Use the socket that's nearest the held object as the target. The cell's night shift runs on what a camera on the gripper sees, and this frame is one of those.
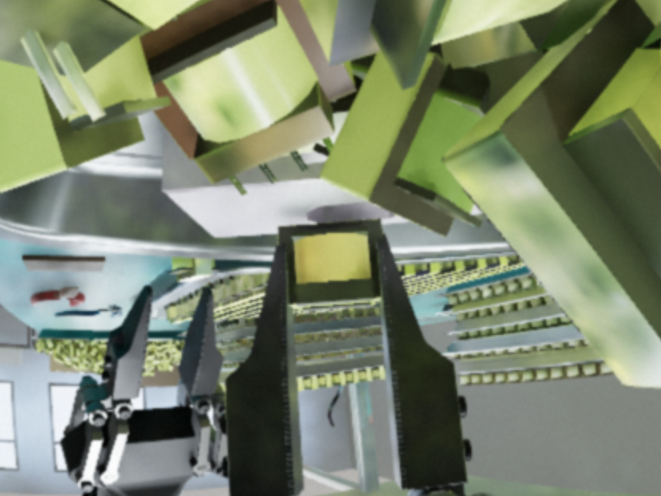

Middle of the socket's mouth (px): (357, 212)
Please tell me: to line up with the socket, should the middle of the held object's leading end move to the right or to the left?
Right
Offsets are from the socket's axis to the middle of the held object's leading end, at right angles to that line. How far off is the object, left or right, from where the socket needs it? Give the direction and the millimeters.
7.0 mm left
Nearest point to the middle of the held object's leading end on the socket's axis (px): (358, 228)
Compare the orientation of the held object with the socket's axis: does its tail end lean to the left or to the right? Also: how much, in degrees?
Left, 1 degree
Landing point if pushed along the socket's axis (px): (328, 210)
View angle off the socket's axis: 77 degrees
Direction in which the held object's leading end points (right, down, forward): [-0.09, -0.91, 0.40]
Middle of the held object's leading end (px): (329, 226)
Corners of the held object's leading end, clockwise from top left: (277, 226), (381, 218), (379, 225), (281, 233)
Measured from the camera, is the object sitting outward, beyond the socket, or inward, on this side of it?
Inward
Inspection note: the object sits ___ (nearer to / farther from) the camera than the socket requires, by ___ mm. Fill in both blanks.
Nearer to, 5.3 mm
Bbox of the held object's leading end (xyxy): [277, 218, 381, 233]
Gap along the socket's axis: 3.9 mm
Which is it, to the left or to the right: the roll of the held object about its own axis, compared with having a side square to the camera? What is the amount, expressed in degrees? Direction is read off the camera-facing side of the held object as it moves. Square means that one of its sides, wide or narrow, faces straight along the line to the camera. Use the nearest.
Left, 1 degree
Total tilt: 1 degree
